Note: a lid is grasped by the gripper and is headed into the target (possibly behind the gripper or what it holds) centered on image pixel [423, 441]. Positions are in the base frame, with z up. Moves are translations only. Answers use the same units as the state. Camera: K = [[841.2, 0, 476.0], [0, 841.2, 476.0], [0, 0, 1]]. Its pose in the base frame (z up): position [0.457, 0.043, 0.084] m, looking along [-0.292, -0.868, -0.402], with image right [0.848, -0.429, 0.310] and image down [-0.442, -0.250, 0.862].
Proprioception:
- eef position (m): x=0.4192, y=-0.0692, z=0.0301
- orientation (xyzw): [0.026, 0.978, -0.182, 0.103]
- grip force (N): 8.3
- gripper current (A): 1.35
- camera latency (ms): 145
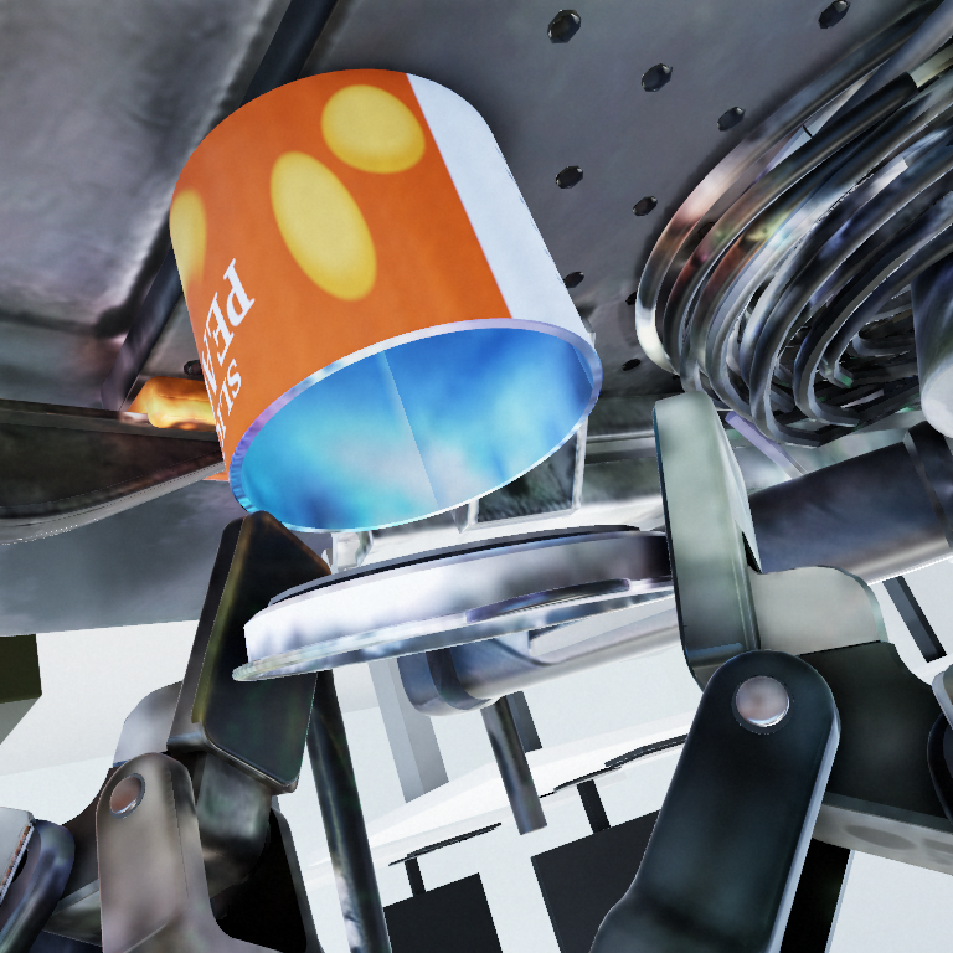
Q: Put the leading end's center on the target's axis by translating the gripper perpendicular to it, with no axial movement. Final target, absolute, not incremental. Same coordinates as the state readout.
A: x=0.4159, y=-0.0812, z=0.0301
